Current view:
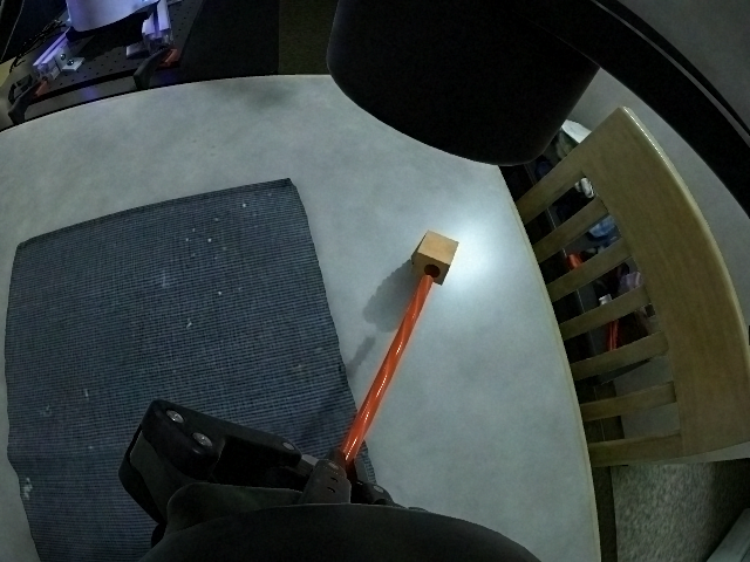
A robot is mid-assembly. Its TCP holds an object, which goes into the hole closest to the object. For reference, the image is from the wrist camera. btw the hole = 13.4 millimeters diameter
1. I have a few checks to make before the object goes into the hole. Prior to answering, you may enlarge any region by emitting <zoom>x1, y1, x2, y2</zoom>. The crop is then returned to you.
<zoom>370, 220, 490, 340</zoom>
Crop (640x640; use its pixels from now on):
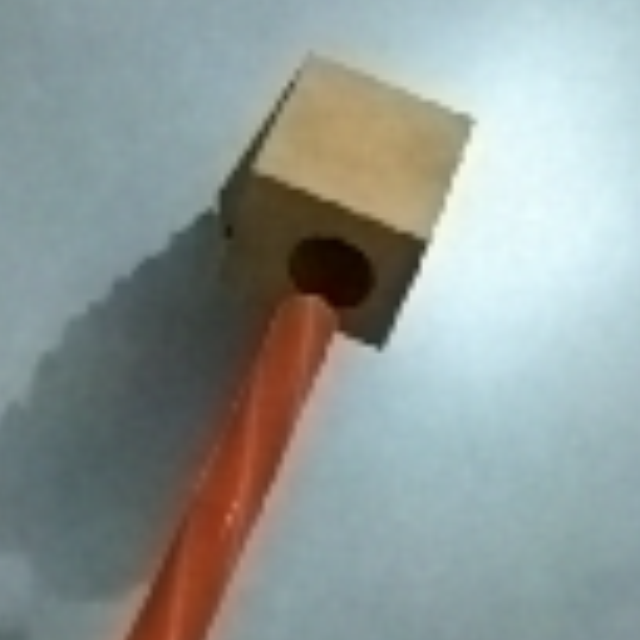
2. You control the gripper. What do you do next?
Tilt the object's back end 2° to the far side, pivoting on its leading end. Shift the object 2 mm to the far side. Then slide it straight in.
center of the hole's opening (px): (331, 272)
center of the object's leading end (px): (308, 317)
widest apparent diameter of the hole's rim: 92 px
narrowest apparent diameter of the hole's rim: 68 px
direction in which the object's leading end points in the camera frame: [0.37, -0.61, 0.70]
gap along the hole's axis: 13 mm
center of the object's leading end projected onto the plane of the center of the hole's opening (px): (333, 261)
